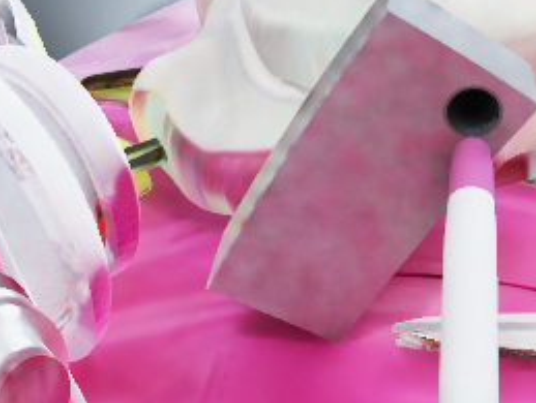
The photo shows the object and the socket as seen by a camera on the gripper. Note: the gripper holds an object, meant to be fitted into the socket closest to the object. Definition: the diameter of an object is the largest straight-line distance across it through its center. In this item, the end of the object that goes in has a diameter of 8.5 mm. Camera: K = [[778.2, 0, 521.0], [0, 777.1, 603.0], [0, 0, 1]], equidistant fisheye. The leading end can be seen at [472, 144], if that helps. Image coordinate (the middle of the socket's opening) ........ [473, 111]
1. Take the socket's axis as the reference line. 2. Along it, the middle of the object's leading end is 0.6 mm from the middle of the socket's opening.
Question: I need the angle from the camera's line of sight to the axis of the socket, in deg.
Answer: 25°

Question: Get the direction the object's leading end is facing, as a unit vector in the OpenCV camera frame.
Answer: [-0.02, -0.96, 0.26]

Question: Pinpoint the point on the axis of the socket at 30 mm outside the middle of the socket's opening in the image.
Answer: [481, 185]

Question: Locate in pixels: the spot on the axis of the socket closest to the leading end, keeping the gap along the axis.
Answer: [473, 113]

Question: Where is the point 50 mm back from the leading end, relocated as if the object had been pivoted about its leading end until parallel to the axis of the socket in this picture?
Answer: [487, 293]

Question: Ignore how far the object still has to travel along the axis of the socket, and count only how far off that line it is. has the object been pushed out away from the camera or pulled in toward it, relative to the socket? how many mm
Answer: pushed out away from the camera, 7 mm

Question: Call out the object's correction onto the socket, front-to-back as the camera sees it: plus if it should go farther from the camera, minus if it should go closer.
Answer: -7 mm

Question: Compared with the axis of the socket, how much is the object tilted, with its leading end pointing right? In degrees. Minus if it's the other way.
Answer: +5

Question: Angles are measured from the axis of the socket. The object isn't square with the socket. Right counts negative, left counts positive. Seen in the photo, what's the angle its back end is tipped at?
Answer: 5°

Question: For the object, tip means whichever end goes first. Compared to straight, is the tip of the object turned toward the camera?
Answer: Yes

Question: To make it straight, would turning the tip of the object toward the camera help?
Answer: No
